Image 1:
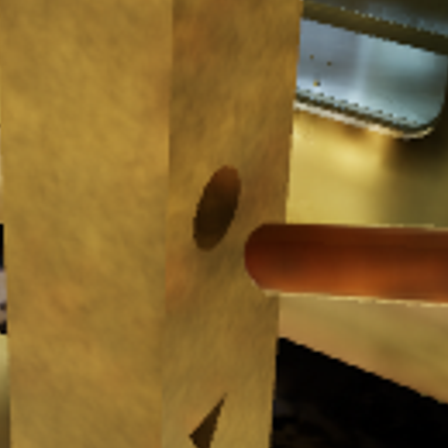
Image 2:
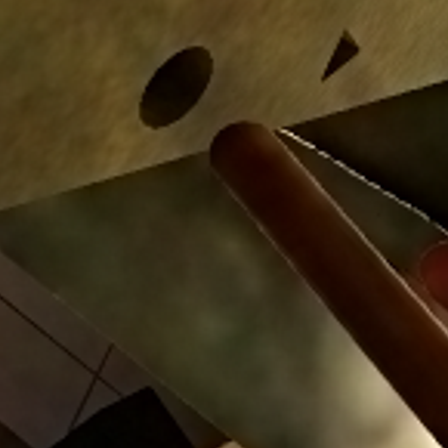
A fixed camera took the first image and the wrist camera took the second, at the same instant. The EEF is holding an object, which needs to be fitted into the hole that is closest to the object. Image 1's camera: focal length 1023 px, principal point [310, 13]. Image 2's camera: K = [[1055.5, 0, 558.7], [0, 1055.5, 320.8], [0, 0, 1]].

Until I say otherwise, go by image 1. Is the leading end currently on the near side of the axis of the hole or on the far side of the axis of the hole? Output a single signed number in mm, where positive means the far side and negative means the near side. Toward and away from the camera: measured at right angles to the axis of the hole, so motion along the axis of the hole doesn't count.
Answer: -1

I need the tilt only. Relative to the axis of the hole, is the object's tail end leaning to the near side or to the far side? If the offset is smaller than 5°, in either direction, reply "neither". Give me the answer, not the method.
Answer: Near side

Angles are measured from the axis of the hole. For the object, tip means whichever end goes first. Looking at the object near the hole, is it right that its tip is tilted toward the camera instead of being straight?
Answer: No

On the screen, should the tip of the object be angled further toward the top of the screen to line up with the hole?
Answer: Yes

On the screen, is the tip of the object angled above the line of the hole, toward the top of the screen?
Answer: No
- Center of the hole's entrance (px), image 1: [217, 208]
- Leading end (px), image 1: [258, 255]
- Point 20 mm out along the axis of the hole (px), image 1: [348, 254]
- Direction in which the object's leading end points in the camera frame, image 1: [-0.85, 0.09, 0.51]
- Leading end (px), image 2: [234, 142]
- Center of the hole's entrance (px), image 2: [177, 88]
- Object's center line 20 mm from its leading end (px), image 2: [321, 246]
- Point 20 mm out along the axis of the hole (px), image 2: [302, 182]
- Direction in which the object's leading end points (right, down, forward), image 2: [-0.63, -0.69, 0.36]
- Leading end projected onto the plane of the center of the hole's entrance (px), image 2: [184, 104]
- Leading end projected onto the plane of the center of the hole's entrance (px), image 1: [205, 236]
